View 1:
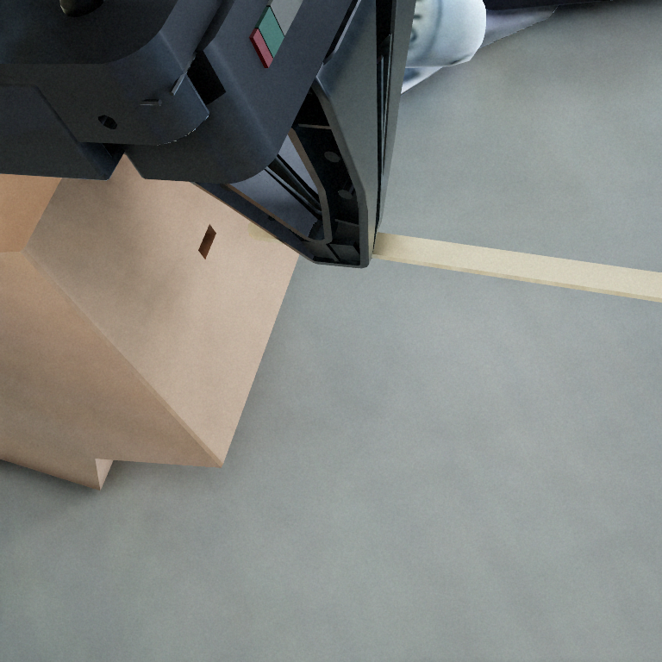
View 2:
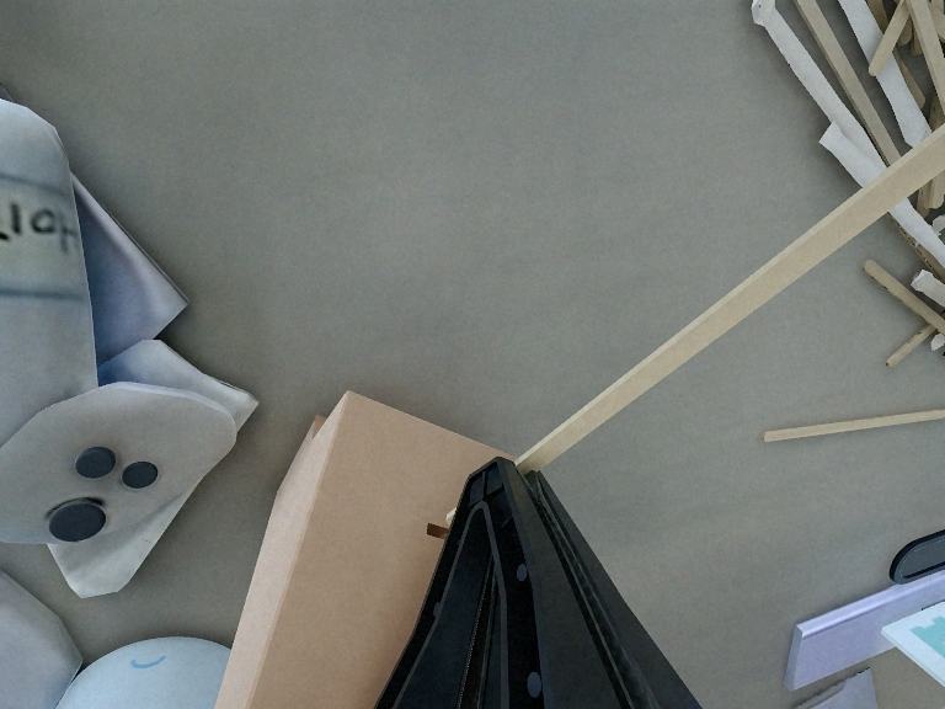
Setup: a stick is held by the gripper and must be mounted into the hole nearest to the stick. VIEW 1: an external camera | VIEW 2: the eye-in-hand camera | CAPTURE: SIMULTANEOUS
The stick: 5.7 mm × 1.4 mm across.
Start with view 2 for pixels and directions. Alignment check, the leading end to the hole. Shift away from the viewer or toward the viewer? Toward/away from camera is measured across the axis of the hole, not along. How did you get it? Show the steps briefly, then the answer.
View 2: leading end at (450, 523), hole at (438, 531)
View 1: leading end at (249, 226), hole at (207, 241)
Let g be the gap along the axis, d the offset away from view 2's camera, and s the offset downward in view 2
s ≈ -0.1 mm
In view 2 it looks 3.7 mm out along the axis: 0.56 g + 0.83 d = 3.7
In view 1 it looks 9.2 mm out along the axis: 0.83 g - 0.56 s = 9.2
Solving: g = 11.0 mm, d = -3.0 mm
So: Away

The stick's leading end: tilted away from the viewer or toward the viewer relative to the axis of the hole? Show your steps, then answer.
If it were straight, the stick would be seen about 36° from end-on
It's seen about 46° from end-on
Its rear end leans 46 - 36 = 10° away from the viewer, so its leading end points toward the viewer
So: Toward

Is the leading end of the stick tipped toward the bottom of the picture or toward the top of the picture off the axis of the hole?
Down
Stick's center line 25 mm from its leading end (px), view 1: (353, 241)
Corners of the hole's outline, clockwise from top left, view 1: (209, 223), (216, 233), (205, 259), (198, 250)
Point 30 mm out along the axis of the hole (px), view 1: (326, 236)
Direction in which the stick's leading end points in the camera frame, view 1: [-0.91, -0.17, 0.38]
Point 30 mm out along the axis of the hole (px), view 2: (499, 494)
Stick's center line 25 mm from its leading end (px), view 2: (512, 476)
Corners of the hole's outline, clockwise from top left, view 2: (427, 522), (450, 529), (449, 541), (426, 534)
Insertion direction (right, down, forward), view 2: [-0.54, 0.56, 0.62]
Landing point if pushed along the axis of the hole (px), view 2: (430, 536)
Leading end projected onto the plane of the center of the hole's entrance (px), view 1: (207, 228)
